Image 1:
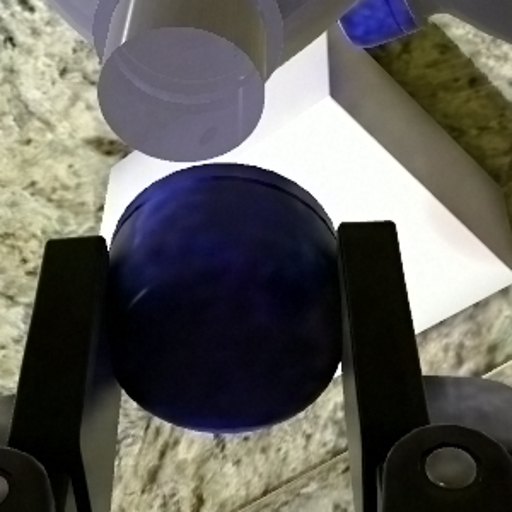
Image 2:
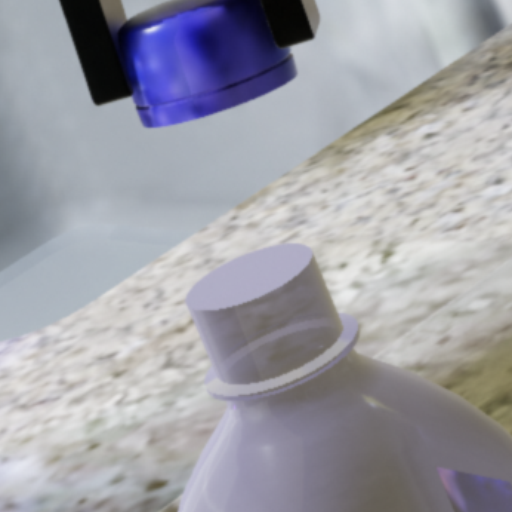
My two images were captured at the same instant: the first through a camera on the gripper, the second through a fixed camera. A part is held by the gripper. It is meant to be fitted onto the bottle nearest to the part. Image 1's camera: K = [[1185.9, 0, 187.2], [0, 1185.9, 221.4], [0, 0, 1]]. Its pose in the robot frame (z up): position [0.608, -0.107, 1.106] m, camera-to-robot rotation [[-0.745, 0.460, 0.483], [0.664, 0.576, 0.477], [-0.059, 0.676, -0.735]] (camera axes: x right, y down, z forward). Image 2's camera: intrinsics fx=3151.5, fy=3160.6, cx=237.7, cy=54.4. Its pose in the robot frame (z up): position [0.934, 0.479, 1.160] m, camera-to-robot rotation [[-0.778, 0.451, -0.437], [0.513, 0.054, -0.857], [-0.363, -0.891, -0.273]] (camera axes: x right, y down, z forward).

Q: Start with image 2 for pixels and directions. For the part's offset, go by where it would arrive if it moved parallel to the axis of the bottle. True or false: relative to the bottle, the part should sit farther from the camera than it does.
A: True
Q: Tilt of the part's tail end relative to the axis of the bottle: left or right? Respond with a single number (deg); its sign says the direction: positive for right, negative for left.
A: 4
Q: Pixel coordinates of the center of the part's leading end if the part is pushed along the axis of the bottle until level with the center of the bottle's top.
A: (288, 264)
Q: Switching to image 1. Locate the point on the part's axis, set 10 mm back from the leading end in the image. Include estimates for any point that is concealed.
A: (223, 307)
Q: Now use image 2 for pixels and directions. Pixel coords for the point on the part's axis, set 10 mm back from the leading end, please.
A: (203, 48)
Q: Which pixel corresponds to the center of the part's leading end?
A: (220, 98)
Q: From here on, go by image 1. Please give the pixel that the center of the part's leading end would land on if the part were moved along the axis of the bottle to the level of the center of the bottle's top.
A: (232, 101)
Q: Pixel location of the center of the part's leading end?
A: (224, 260)
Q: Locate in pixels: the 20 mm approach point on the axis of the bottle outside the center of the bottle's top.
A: (171, 182)
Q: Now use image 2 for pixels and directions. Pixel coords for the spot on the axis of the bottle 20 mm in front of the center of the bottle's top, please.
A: (210, 183)
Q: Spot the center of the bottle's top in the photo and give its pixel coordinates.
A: (248, 276)
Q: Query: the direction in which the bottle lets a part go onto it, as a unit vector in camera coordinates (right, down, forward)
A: [0.36, 0.89, 0.27]
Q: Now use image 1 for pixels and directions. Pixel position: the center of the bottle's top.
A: (180, 98)
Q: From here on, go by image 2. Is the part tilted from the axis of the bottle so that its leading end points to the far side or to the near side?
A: near side
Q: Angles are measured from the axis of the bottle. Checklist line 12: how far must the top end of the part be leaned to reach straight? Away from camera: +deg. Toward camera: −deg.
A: -8°
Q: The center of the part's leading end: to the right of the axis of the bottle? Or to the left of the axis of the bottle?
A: right
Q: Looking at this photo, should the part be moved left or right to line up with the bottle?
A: It should be moved left.
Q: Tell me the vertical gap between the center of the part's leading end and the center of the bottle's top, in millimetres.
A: 35.3
